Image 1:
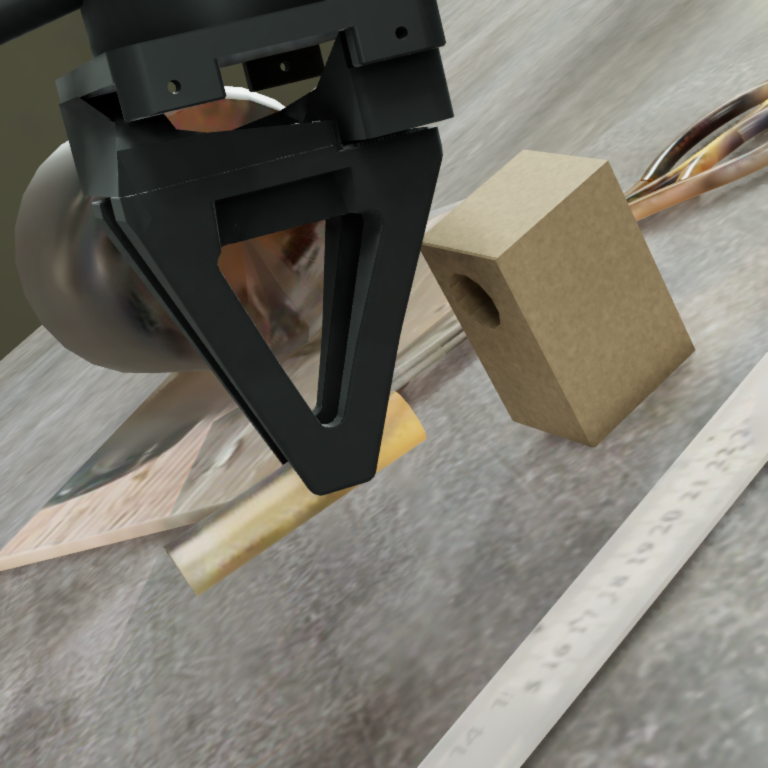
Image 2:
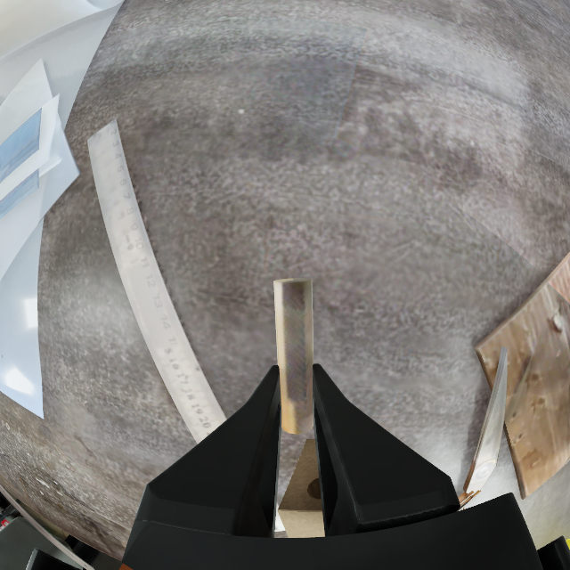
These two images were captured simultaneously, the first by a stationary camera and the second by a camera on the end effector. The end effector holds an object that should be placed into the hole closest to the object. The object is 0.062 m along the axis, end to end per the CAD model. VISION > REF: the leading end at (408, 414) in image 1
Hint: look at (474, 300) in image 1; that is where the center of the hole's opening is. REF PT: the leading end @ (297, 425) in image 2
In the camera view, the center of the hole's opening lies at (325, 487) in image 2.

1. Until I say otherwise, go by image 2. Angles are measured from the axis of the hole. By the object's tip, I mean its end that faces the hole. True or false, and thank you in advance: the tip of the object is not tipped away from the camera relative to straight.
False
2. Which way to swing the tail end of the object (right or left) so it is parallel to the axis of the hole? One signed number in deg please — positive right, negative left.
-10
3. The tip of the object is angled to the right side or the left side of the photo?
It is angled to the left side.
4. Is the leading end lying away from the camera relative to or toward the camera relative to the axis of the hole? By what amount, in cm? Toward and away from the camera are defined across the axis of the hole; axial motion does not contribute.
away, 0.87 cm
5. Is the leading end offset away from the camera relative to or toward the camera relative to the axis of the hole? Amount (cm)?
away, 0.87 cm
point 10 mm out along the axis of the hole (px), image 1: (445, 327)
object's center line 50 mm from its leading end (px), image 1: (225, 540)
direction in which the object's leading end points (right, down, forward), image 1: [0.81, -0.55, 0.18]
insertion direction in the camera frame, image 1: [0.70, -0.63, 0.34]
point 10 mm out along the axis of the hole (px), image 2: (321, 471)
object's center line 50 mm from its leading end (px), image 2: (293, 312)
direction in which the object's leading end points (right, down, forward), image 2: [0.05, 0.99, 0.13]
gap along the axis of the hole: 3.23 cm
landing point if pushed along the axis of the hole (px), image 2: (312, 478)
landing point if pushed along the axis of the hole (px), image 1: (505, 327)
